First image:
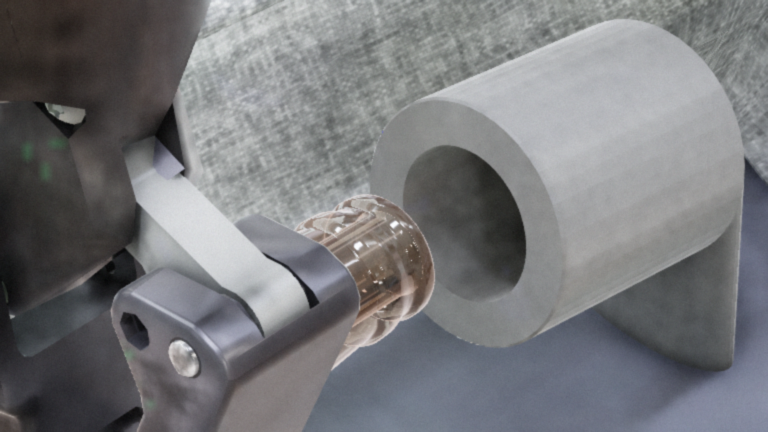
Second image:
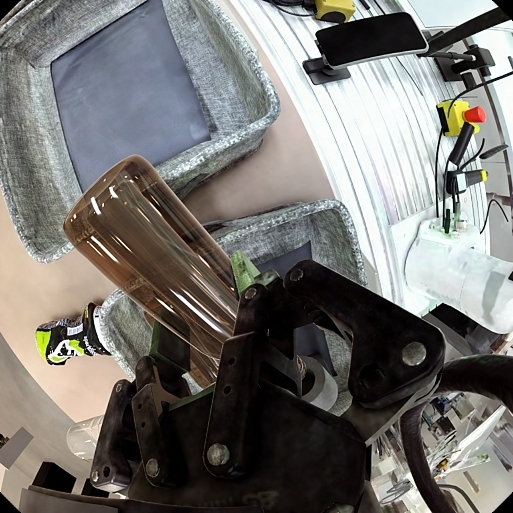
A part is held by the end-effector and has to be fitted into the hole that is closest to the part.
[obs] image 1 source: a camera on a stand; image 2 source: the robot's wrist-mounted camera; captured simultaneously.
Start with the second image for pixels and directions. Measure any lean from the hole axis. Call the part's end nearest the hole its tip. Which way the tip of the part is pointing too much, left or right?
It points too much to the right.
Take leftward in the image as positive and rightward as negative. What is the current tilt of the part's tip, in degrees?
-4°
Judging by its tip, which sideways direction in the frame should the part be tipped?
Left
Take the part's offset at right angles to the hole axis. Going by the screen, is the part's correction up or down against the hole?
The correction is down on the screen.
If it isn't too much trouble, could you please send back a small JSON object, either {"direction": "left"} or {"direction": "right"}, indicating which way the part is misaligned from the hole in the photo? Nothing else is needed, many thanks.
{"direction": "right"}
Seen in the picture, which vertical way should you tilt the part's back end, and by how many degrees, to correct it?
Down, 3°
